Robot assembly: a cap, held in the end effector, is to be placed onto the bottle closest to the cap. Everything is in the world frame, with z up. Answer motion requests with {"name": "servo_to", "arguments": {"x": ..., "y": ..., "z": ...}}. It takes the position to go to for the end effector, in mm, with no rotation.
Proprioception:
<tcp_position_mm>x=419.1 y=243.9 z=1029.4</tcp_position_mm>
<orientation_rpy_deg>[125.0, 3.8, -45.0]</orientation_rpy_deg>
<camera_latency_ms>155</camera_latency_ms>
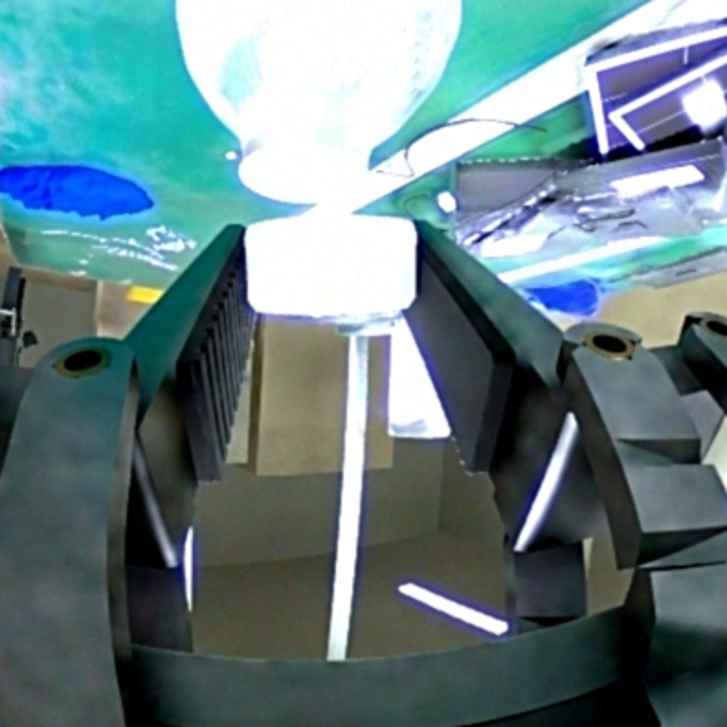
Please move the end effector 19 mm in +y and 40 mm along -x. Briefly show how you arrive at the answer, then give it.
Now at x=419.1 y=243.9 z=1029.4
Move by x=-40.0 y=19.0 z=0.0
x: 419.1 - 40.0 = 379.1
y: 243.9 + 19.0 = 262.9
z: 1029.4 + 0.0 = 1029.4
=> {"name": "servo_to", "arguments": {"x": 379.1, "y": 262.9, "z": 1029.4}}
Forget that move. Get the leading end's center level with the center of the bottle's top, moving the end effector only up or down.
{"name": "servo_to", "arguments": {"x": 419.1, "y": 243.9, "z": 1014.7}}
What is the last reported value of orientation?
[125.0, 3.8, -45.0]
